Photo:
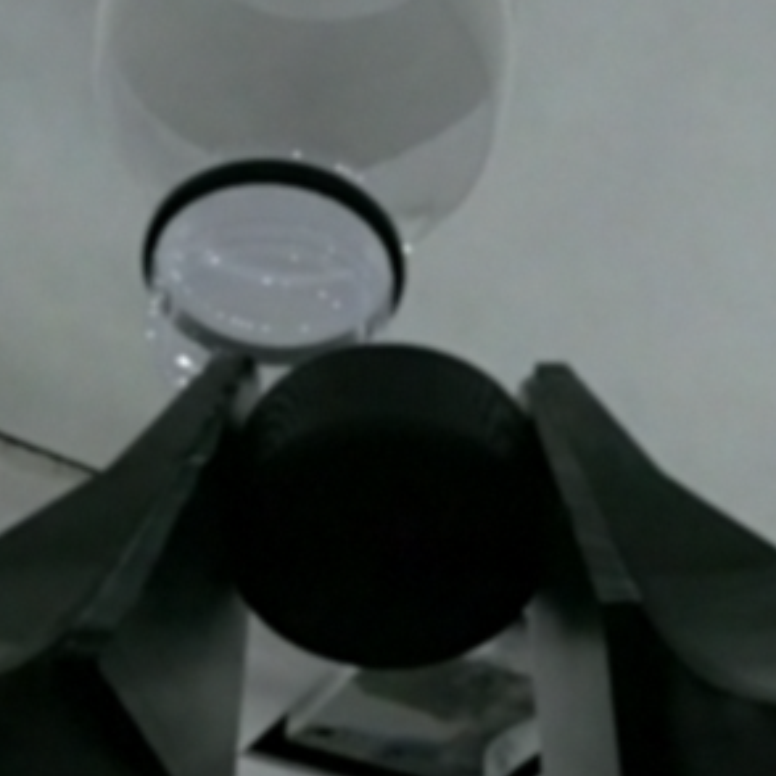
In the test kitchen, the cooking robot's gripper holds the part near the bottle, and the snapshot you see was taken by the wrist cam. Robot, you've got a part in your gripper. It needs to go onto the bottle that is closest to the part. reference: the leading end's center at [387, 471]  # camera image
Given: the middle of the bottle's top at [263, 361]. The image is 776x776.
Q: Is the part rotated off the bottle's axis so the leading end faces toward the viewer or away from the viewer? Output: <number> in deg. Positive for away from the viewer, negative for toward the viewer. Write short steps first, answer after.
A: If it were straight, the part would be seen about 51° from end-on
It's seen about 35° from end-on
Its rear end leans 51 - 35 = 16° toward the viewer, so its leading end points away from the viewer
Answer: 16
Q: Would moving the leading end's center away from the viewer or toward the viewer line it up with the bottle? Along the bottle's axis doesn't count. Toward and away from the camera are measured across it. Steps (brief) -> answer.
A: Leading end at [387, 471], bottle at [263, 361]
Gap along the axis ≈ 16.6 mm
Pushed straight on, it lands at [390, 351]
Its miss has a component of 18.7 px toward the viewer
Scale that way ≈ 6.44 px/mm
Offset = 18.7 / 6.44 = 2.9 mm
Answer: away
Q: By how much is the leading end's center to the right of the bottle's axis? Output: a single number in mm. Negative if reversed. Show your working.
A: Leading end at [387, 471], bottle at [263, 361]
Gap along the axis ≈ 16.6 mm
Pushed straight on, it lands at [390, 351]
Its miss has a component of 126.4 px to the right
Scale that way ≈ 9.32 px/mm
Offset = 126.4 / 9.32 = 13.6 mm
Answer: 13.6
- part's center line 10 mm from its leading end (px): [386, 533]
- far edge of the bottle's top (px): [261, 435]
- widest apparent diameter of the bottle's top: 228 px
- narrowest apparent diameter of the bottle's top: 156 px
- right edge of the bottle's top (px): [378, 369]
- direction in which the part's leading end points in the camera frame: [-0.01, -0.36, 0.93]
